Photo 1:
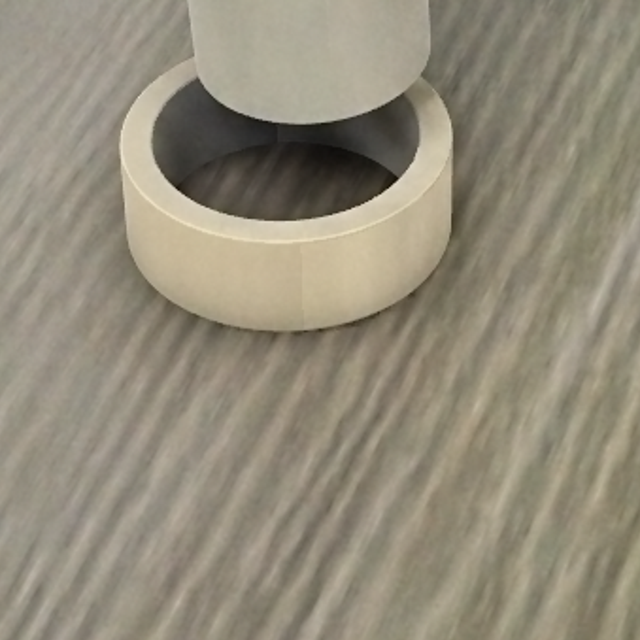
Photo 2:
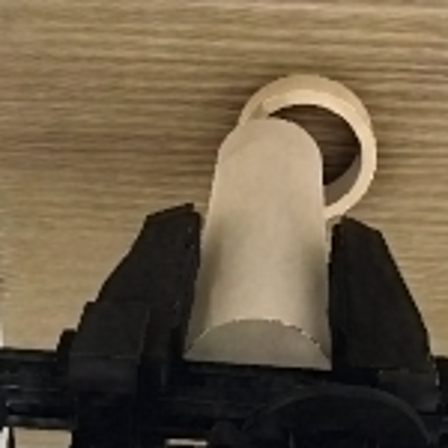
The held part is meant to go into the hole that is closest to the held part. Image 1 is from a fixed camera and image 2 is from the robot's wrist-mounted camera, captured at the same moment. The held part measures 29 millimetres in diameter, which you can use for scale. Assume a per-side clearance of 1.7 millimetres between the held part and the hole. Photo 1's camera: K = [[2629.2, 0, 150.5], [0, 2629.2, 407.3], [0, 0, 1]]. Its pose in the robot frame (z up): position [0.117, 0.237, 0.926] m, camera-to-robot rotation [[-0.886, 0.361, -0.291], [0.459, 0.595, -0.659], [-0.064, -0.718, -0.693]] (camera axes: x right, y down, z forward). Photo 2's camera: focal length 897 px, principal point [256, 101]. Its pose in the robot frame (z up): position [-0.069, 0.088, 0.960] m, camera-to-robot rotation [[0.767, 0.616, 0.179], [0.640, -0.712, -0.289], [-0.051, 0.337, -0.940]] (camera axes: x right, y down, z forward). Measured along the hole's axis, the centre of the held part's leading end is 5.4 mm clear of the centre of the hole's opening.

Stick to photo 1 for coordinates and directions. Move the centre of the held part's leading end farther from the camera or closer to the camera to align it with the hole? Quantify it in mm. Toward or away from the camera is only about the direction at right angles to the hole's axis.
Closer, 8.9 mm
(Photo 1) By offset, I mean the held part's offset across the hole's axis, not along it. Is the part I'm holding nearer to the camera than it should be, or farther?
It's farther than it should be.
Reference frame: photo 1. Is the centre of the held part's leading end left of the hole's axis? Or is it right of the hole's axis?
Right
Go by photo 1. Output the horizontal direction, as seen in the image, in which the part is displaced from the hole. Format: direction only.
right
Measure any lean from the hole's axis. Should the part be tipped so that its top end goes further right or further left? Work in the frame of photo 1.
right
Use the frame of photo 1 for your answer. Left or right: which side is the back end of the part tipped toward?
Left
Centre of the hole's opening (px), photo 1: [285, 133]
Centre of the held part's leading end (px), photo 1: [312, 53]
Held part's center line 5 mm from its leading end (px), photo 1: [309, 19]
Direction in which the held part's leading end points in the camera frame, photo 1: [0.11, 0.72, 0.68]
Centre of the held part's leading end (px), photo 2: [269, 164]
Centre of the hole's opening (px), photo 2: [304, 158]
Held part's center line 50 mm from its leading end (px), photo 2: [263, 263]
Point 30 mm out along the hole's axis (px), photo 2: [304, 205]
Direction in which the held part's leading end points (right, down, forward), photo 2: [0.04, -0.38, 0.92]
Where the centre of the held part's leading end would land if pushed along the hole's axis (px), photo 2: [270, 157]
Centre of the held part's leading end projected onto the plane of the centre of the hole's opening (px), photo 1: [313, 88]
